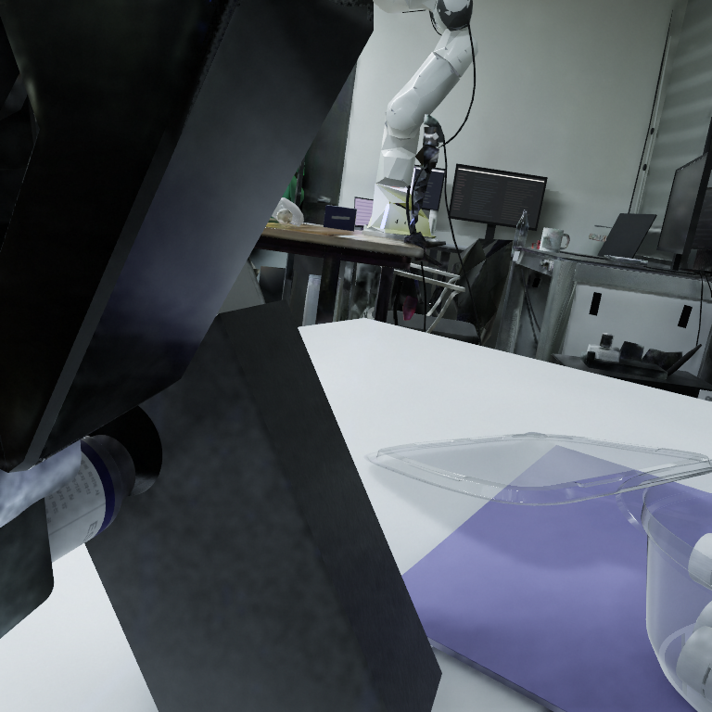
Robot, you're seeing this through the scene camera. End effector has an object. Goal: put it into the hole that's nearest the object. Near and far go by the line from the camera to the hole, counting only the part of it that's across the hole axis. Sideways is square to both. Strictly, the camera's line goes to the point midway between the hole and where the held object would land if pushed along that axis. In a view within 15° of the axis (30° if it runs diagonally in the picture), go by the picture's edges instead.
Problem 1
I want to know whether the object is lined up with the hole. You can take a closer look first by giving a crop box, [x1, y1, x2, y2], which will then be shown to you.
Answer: [0, 360, 230, 590]
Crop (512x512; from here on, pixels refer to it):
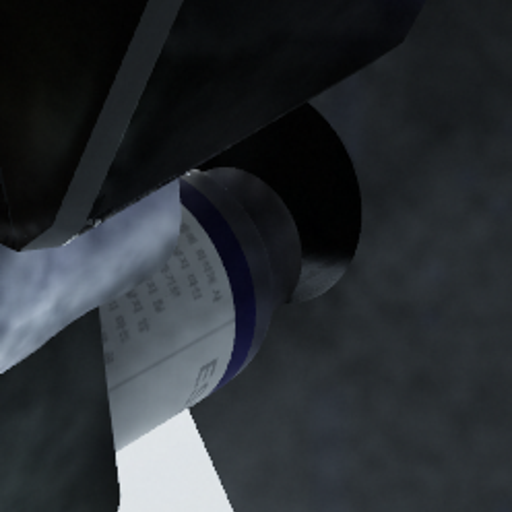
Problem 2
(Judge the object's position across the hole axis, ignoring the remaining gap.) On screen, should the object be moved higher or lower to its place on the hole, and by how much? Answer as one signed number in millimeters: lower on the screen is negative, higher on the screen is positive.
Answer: +3 mm
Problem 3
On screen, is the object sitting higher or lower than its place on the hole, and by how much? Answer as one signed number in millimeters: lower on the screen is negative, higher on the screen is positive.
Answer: -3 mm
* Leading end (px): (238, 241)
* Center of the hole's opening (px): (262, 193)
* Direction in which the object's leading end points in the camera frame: [0.34, -0.19, 0.92]
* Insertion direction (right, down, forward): [0.32, -0.18, 0.93]
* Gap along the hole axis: 5 mm
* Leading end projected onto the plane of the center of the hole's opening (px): (269, 226)
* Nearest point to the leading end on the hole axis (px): (230, 207)
